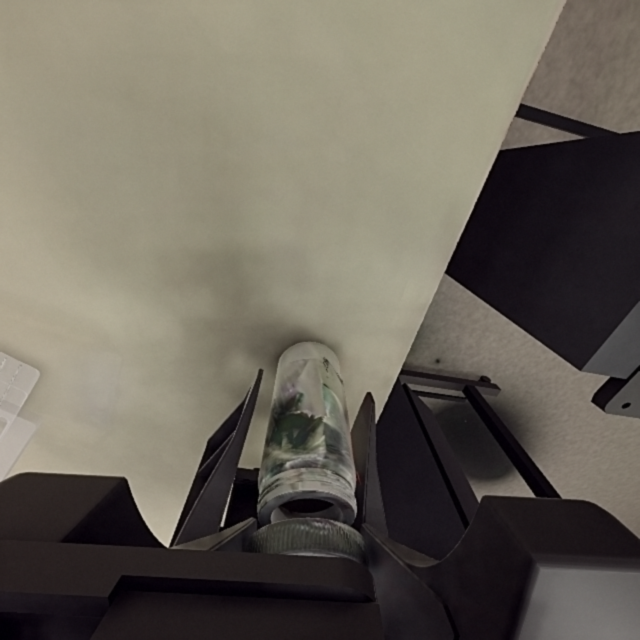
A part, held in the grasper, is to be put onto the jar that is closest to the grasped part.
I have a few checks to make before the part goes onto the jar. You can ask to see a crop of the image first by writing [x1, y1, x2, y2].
[200, 440, 400, 640]
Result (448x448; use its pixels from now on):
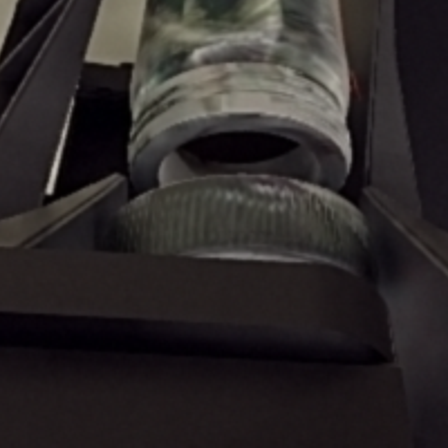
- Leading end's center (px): (238,240)
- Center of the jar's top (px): (239,176)
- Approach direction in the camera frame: [-0.03, -0.47, 0.88]
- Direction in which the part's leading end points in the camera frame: [-0.02, -0.49, 0.87]
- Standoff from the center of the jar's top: 8.4 mm
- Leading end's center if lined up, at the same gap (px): (239,225)
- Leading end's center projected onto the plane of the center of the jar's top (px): (239,191)
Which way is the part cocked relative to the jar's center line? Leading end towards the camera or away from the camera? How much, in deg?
Towards, 1°
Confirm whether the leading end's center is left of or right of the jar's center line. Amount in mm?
Left, 0.1 mm
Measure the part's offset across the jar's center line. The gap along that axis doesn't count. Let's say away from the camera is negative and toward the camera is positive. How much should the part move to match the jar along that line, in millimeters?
+6.0 mm
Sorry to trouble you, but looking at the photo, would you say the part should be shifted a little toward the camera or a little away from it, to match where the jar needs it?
toward
